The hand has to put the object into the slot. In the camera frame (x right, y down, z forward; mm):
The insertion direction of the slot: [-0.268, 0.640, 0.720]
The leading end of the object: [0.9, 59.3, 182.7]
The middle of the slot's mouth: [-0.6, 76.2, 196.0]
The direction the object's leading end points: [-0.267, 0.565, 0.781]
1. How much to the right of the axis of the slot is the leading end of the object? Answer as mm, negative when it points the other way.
-4
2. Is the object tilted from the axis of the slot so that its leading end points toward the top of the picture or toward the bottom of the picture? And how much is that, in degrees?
6° up
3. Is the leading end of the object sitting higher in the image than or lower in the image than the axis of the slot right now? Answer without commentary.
higher
